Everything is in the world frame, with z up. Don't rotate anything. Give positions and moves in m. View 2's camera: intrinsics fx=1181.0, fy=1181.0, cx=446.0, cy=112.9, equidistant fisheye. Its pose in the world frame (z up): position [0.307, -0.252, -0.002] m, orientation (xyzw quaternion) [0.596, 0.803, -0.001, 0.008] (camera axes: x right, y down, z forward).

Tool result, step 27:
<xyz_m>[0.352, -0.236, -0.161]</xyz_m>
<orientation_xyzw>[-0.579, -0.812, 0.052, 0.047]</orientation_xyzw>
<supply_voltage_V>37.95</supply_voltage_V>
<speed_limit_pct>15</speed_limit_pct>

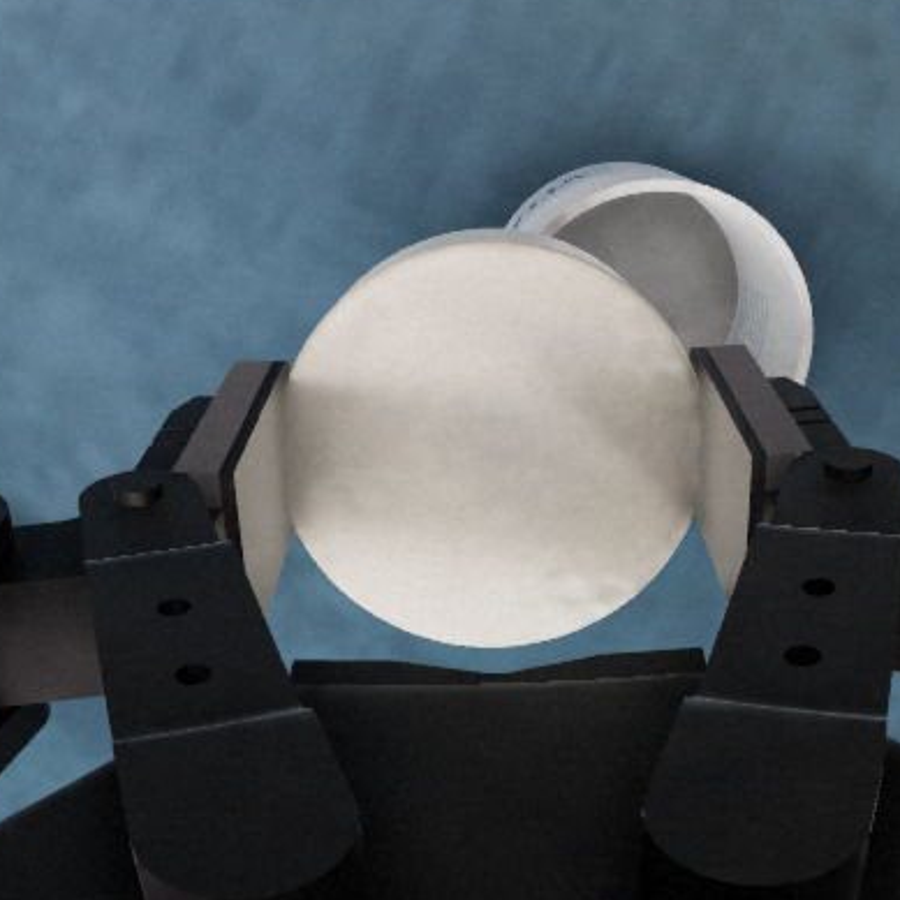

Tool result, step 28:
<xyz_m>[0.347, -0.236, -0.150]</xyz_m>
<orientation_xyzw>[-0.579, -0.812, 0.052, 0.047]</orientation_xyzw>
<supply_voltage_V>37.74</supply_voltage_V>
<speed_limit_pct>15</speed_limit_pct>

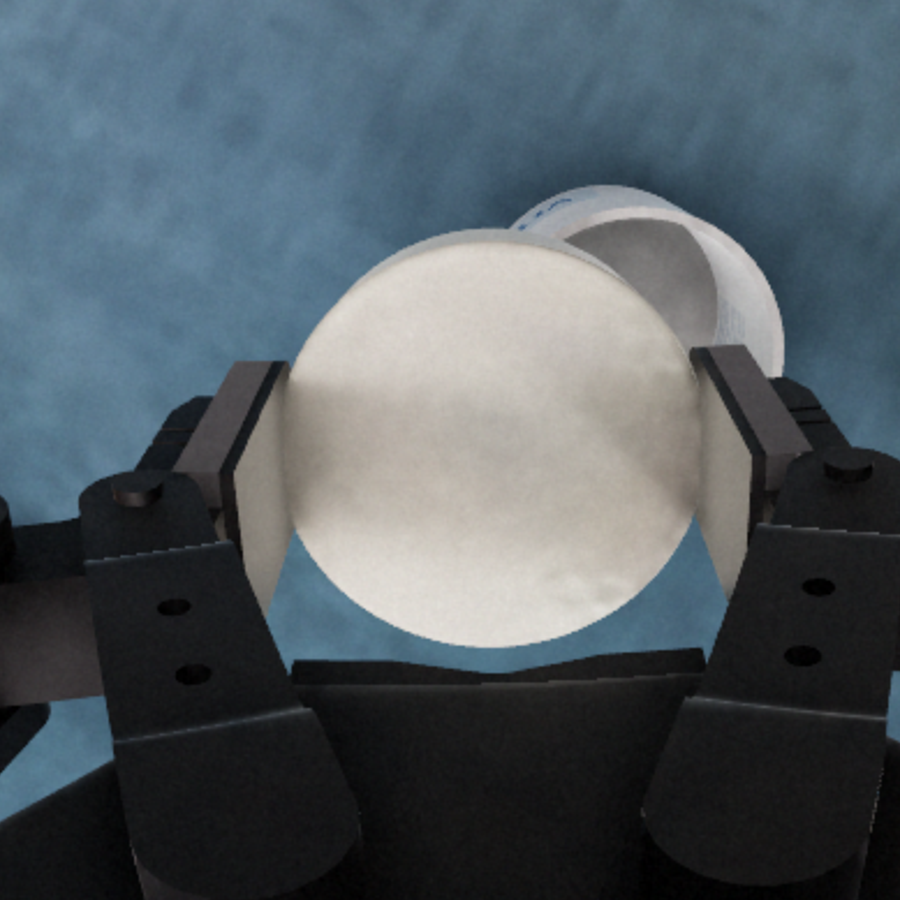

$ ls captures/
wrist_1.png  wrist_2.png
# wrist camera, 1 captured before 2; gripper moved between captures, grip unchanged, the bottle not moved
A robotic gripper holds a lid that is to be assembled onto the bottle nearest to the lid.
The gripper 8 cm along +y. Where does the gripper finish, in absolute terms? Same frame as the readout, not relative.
[0.347, -0.156, -0.150]

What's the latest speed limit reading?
15%
